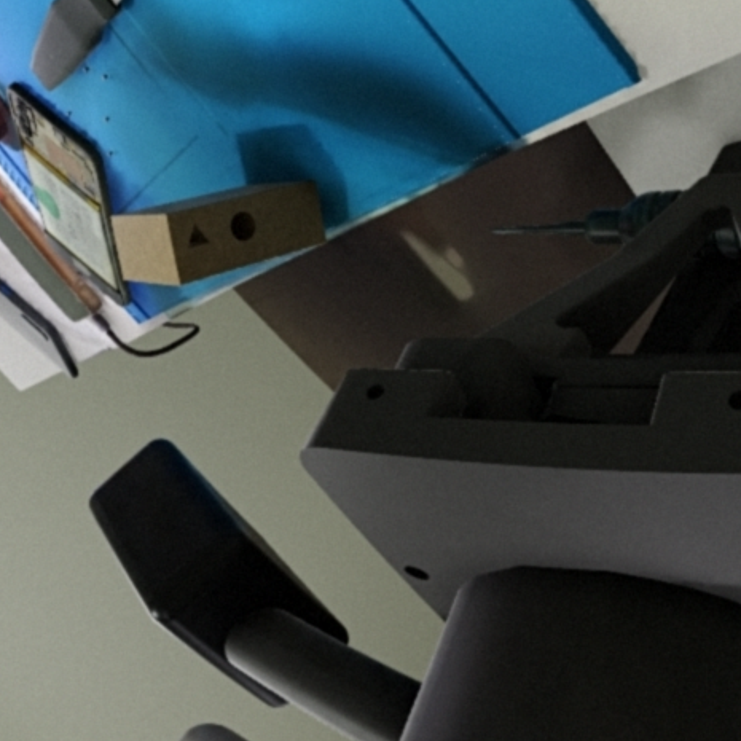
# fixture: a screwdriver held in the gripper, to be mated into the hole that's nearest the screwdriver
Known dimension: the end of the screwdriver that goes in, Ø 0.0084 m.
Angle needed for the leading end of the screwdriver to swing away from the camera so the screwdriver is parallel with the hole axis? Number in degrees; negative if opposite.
11

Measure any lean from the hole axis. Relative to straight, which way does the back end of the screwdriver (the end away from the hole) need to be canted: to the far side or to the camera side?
Camera side

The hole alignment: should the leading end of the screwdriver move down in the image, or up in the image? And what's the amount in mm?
Up, 2.3 mm

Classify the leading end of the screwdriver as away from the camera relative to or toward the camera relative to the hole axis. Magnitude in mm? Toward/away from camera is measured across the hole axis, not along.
Toward, 0.3 mm
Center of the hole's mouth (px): (243, 226)
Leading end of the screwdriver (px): (489, 230)
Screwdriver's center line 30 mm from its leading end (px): (601, 227)
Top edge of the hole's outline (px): (243, 211)
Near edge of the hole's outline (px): (230, 226)
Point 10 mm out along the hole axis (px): (259, 226)
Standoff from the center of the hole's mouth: 113.3 mm
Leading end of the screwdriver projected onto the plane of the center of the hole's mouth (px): (242, 233)
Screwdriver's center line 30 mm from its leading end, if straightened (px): (589, 228)
